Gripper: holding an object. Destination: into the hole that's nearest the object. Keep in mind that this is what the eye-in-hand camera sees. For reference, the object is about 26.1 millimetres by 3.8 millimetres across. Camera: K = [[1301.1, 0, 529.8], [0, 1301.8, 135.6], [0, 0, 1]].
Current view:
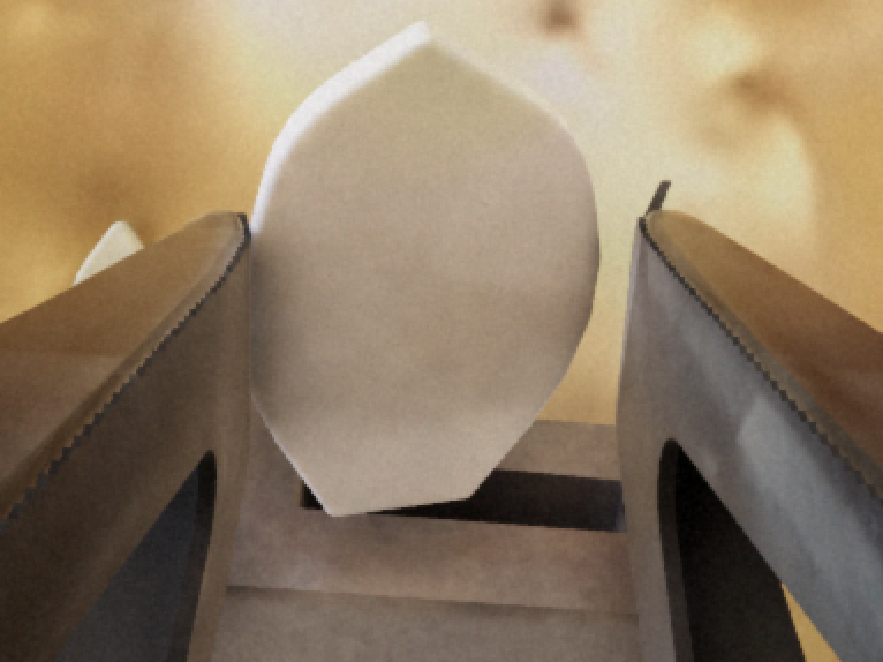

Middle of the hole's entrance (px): (466, 492)
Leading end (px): (393, 500)
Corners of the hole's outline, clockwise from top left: (302, 453), (627, 479), (635, 533), (293, 507)
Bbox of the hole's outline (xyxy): [293, 453, 635, 533]
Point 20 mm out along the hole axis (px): (495, 304)
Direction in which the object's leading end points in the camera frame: [-0.13, 0.88, 0.46]
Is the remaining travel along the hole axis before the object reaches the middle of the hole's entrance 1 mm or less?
No
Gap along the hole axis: 3.9 mm
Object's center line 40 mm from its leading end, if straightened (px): (445, 51)
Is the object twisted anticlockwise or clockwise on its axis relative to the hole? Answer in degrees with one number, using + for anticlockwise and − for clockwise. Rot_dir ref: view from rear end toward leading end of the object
10.1
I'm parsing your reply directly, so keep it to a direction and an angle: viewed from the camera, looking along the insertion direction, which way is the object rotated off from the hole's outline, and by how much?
counterclockwise 10.1°
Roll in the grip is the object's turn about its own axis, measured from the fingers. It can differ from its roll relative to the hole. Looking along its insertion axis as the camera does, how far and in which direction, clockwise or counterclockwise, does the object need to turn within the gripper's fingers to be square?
It needs to turn 9.7° clockwise in the fingers.
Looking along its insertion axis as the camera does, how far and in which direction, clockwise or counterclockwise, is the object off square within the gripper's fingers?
It's 9.7° counterclockwise off square in the fingers.
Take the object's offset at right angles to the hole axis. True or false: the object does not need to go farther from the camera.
False
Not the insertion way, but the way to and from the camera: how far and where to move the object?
5.9 mm farther from the camera
